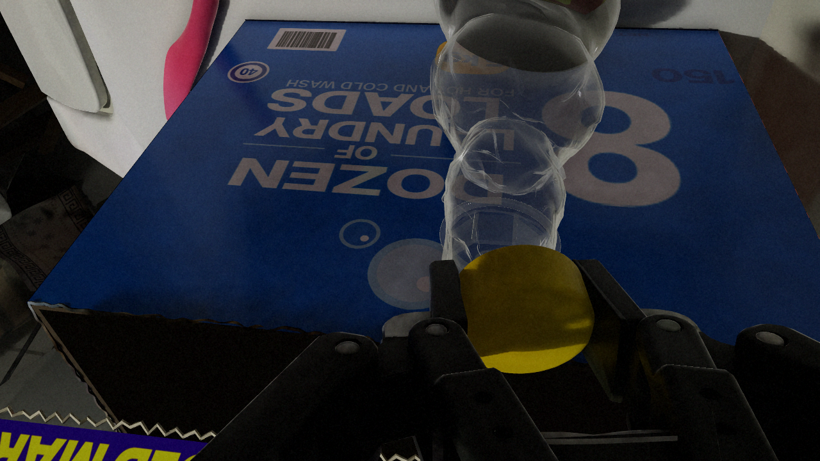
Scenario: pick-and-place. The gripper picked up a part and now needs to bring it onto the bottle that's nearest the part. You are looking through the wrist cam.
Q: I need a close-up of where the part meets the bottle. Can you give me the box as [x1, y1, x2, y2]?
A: [390, 140, 650, 400]
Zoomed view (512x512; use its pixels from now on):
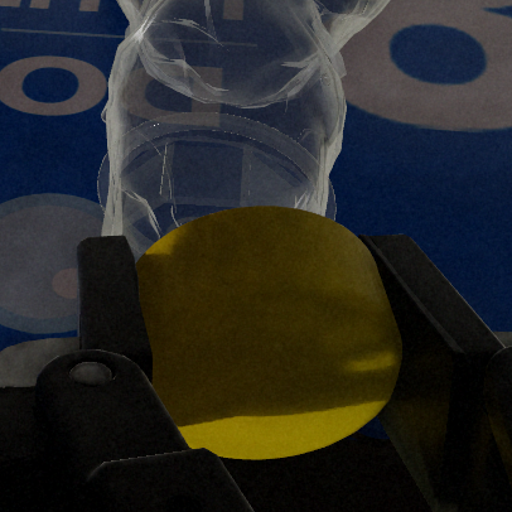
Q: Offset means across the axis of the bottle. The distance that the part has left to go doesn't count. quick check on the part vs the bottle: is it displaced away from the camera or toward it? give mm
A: toward the camera, 1 mm
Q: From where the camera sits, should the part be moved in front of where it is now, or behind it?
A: behind
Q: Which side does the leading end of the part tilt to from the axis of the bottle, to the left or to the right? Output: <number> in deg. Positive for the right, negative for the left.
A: -11
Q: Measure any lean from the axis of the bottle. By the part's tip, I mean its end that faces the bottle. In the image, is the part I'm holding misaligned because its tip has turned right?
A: No
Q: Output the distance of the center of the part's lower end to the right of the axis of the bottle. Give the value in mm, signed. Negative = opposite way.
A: +7
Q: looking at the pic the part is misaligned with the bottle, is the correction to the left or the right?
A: to the left
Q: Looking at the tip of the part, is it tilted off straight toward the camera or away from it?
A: Away
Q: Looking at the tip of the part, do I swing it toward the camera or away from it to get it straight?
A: Toward
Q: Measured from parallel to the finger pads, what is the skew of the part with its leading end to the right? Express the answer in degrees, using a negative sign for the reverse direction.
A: -1
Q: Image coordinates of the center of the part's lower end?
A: (249, 297)
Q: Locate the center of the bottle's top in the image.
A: (201, 269)
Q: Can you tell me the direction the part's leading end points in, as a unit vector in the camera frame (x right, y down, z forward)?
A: [-0.03, -0.65, 0.76]
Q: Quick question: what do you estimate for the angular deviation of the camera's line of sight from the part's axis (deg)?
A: 47 degrees
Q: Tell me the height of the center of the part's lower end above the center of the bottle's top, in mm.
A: 5 mm
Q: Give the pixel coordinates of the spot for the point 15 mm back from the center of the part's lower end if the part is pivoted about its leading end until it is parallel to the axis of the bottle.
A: (244, 385)
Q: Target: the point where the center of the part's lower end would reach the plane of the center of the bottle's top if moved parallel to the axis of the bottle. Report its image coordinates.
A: (251, 268)
